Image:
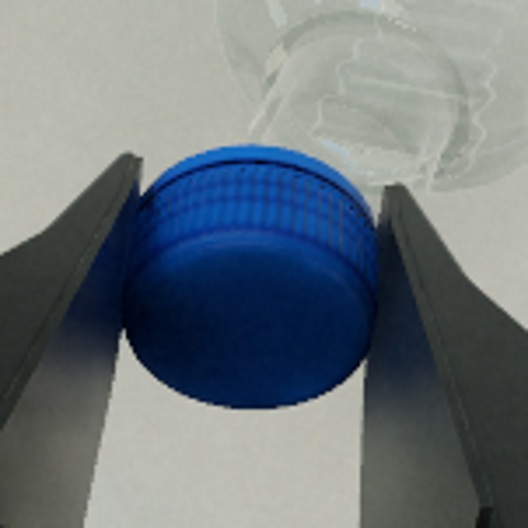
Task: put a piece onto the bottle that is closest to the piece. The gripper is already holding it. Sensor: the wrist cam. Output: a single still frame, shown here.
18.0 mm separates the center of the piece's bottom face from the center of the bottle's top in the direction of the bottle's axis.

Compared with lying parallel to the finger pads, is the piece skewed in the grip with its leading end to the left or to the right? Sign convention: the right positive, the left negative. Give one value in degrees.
-1.9
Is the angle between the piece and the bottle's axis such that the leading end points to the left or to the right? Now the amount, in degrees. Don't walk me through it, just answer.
Left, 16.1°
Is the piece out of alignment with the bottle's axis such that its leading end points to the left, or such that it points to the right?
Left
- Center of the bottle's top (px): [333, 170]
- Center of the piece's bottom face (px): [253, 241]
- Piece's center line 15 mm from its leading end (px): [248, 324]
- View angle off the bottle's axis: 40.4°
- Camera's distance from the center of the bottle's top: 17.6 cm
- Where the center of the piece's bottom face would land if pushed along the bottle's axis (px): [295, 161]
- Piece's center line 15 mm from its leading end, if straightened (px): [213, 318]
